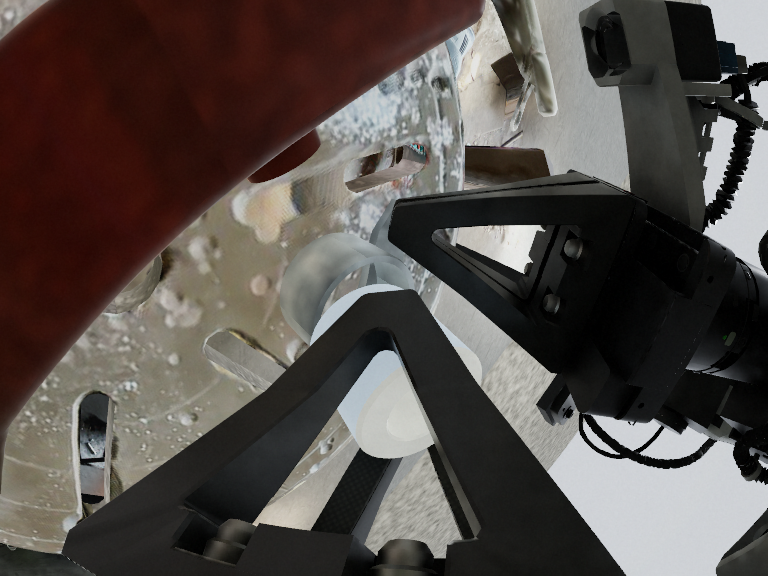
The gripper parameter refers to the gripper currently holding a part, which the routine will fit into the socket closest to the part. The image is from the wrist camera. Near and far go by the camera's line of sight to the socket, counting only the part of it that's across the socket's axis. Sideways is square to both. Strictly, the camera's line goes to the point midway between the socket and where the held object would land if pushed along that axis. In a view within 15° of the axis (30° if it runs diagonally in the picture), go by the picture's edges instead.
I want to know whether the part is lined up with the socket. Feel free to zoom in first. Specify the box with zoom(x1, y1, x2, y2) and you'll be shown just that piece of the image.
zoom(210, 220, 480, 490)
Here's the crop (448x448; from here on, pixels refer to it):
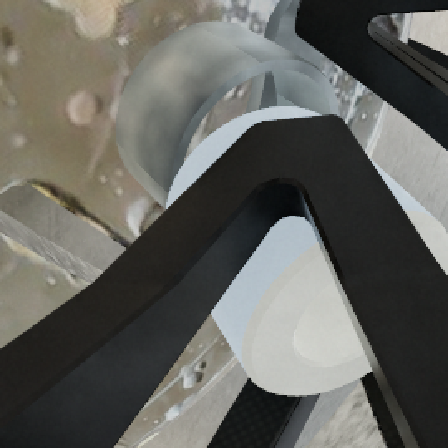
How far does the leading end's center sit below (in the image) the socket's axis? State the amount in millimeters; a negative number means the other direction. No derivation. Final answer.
5.4
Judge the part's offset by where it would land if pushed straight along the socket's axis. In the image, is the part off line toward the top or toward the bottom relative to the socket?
Toward the bottom
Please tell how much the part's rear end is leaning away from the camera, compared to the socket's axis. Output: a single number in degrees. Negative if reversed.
-6
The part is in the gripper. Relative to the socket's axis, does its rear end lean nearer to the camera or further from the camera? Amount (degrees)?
nearer, 6°
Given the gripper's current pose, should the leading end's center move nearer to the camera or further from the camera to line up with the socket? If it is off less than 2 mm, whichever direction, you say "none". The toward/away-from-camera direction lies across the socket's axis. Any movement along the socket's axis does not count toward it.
further
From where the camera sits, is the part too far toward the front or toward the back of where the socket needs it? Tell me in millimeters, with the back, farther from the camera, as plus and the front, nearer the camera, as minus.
-5.9 mm
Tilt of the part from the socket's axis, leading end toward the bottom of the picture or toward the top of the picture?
up
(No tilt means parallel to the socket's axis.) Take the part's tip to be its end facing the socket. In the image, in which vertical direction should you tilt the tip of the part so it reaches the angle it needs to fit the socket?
Down
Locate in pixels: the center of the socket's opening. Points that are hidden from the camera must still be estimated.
x=261, y=157
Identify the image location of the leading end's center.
x=257, y=191
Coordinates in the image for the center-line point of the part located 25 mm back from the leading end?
x=331, y=284
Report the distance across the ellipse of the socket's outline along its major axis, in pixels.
185 px
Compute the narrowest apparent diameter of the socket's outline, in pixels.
126 px
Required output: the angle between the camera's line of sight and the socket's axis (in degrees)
47°
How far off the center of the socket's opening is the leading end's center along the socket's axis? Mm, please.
9.6 mm
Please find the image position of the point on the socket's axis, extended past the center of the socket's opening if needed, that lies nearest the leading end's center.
x=293, y=180
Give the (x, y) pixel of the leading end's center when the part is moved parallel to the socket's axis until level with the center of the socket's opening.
x=226, y=166
